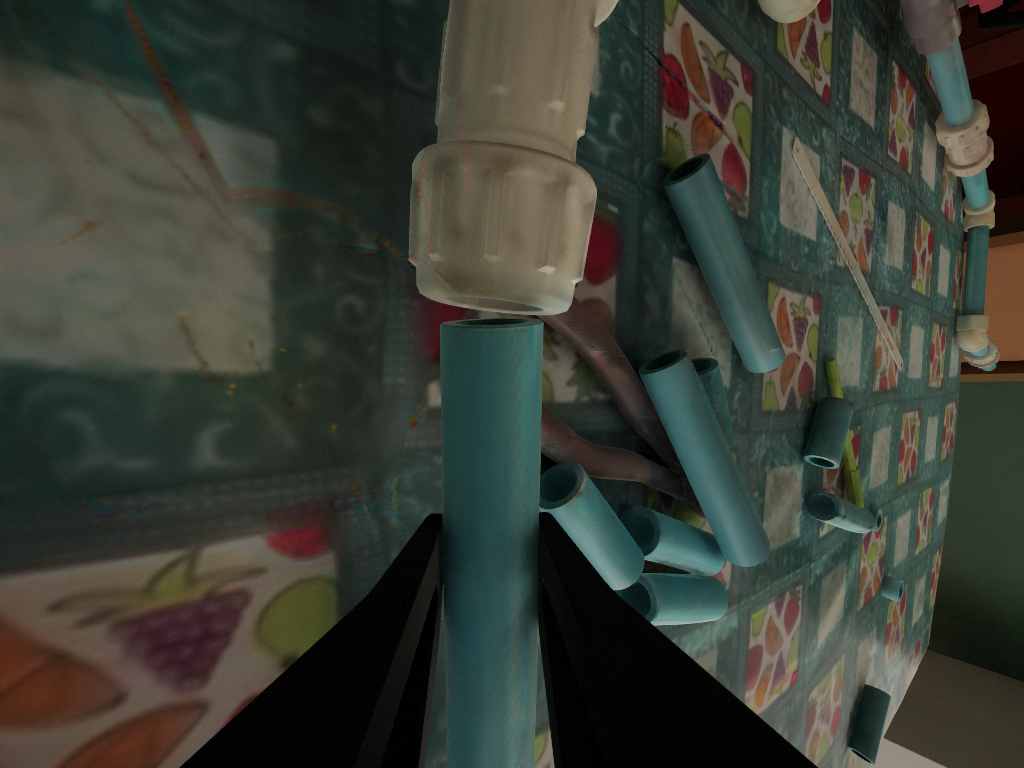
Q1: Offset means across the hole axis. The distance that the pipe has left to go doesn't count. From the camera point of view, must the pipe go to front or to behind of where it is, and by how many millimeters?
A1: To behind, 12.3 mm
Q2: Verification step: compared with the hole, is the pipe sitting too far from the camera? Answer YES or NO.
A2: NO
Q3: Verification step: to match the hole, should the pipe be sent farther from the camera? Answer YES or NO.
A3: YES
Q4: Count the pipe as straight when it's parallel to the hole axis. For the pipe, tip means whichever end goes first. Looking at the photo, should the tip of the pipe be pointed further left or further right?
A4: It should be pointed further right.
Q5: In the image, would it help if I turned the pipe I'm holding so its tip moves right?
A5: Yes
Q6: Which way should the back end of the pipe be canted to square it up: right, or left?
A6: It should be canted left.
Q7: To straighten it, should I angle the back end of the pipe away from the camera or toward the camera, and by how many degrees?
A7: Toward the camera, 7.2 degrees
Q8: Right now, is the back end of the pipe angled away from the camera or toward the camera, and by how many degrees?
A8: Away from the camera, 7.2 degrees
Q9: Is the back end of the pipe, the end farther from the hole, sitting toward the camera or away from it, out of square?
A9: Away from it
